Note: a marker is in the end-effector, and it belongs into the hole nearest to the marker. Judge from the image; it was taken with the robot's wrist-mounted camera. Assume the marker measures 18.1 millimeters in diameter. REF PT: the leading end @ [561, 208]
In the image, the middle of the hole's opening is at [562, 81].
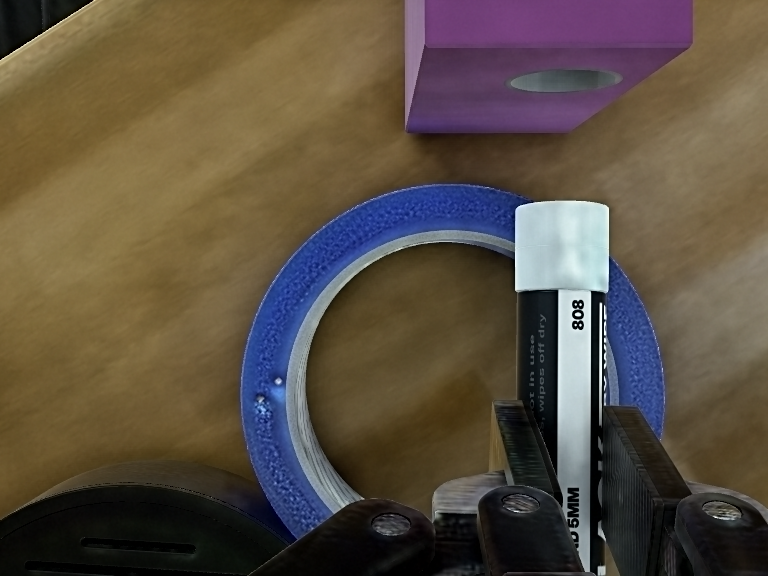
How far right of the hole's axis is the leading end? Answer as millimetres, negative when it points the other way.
-0.1
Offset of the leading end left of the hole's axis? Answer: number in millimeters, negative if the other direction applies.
0.1
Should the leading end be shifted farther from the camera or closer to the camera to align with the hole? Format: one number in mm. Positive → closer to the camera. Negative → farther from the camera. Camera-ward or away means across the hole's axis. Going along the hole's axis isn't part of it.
2.3
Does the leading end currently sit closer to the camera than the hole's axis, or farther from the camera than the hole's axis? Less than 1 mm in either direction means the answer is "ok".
Farther
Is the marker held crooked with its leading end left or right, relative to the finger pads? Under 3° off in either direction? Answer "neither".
neither
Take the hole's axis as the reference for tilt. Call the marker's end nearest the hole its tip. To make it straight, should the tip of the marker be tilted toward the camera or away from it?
The tip should be tilted 5.6° toward the camera.
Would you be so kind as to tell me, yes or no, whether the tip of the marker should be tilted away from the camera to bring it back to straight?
No
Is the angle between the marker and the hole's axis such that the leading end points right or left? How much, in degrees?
Right, 0.2°
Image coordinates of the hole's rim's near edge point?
[562, 70]
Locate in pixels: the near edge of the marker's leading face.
[561, 200]
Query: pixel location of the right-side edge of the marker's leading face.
[609, 207]
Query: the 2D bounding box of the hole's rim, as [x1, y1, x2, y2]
[510, 69, 615, 92]
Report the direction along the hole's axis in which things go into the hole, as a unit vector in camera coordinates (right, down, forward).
[0.00, -1.00, -0.02]
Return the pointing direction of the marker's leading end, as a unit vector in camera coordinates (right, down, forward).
[0.02, -1.00, 0.07]
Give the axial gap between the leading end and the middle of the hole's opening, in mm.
24.5 mm
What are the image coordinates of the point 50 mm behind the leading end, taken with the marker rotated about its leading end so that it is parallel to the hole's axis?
[561, 459]
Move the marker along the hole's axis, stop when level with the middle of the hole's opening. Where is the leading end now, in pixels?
[561, 84]
